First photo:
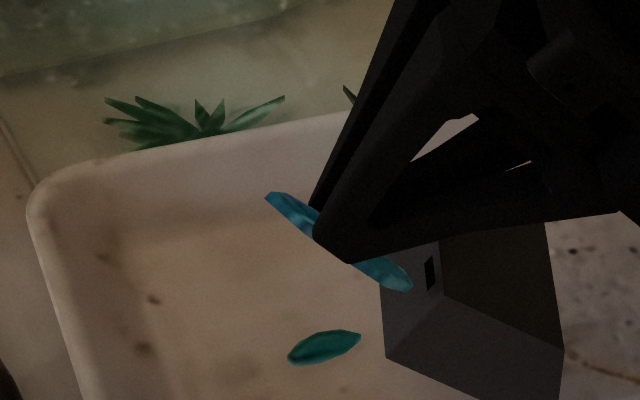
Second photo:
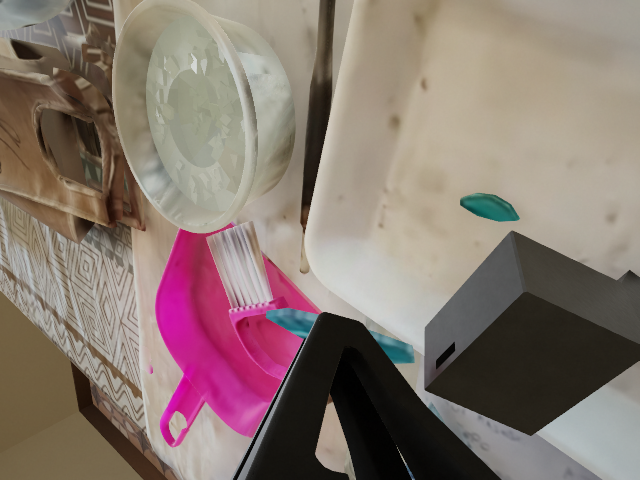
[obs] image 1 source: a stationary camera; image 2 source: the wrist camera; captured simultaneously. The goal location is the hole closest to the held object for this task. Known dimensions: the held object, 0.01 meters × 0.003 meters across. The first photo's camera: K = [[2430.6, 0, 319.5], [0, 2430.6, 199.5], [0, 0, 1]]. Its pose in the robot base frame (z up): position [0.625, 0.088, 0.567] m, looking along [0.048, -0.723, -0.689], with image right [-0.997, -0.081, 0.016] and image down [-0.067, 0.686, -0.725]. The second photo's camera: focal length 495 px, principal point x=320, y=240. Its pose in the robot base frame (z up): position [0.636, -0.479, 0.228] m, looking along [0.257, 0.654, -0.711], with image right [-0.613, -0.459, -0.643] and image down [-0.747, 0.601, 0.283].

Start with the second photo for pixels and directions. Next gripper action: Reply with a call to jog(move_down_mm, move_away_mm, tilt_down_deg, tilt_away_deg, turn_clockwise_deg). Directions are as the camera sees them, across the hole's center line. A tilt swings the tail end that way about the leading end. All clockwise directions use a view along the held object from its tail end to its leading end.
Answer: jog(-4.5, -6.3, -6, 7, 5)

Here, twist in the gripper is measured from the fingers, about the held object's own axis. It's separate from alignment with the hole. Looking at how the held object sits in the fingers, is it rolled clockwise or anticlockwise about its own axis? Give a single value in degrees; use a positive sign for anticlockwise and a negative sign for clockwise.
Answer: -0.1
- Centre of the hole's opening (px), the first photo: x=429, y=272
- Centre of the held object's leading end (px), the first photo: x=409, y=287
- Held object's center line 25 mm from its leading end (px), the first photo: x=341, y=242
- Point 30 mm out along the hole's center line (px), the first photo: x=337, y=230
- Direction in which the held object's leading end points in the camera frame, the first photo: [0.73, 0.49, 0.47]
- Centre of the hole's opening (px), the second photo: x=445, y=355
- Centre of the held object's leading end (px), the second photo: x=415, y=358
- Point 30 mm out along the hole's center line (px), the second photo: x=359, y=318
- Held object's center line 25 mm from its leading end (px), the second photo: x=345, y=336
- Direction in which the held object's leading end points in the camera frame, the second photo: [0.92, 0.32, 0.24]
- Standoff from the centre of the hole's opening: 6.3 mm
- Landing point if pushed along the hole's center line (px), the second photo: x=432, y=365
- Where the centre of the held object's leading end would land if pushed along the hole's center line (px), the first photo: x=429, y=295
